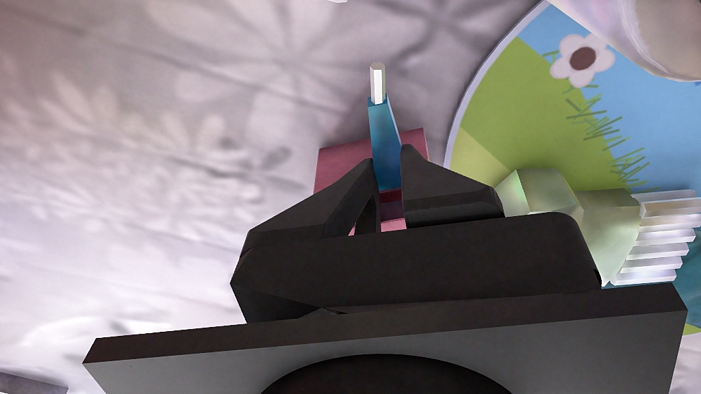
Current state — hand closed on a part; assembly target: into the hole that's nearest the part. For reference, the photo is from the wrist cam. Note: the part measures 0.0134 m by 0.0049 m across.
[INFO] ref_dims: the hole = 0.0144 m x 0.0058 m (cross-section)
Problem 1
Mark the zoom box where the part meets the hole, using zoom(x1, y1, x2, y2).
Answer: zoom(300, 40, 490, 230)
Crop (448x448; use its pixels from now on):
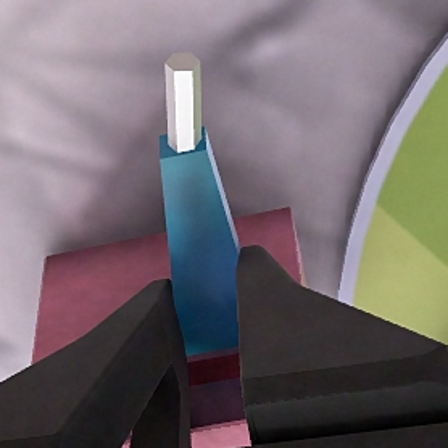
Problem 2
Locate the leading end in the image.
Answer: [221, 340]
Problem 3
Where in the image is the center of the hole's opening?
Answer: [227, 367]
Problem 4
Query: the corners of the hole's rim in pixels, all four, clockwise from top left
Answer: [181, 363], [271, 347], [274, 371], [182, 387]
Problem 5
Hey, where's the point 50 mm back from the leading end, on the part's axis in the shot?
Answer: [174, 78]
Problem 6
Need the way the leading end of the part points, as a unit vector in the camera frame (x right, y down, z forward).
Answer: [0.18, 0.65, 0.74]
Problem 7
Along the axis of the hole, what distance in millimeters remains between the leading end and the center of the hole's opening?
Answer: 2.3 mm
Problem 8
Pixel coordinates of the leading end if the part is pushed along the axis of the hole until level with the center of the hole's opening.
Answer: [224, 352]
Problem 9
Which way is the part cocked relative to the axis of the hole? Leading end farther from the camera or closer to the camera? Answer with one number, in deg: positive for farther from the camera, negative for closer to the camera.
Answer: 10
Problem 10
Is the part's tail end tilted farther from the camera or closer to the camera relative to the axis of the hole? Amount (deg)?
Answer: closer, 10°
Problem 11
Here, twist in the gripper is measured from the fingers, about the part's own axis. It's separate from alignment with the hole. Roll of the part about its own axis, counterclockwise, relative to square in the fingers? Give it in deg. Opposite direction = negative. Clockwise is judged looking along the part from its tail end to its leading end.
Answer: 1
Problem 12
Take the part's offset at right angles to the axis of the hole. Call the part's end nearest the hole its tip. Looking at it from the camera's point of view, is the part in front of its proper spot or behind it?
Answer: behind
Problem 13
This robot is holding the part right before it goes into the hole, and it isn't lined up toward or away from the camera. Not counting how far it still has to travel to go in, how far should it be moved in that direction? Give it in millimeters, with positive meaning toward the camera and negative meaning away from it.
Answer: +3.8 mm
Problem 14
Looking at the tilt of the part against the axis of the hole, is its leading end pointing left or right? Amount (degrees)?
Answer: left, 3°
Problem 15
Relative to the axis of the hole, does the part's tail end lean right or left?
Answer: right
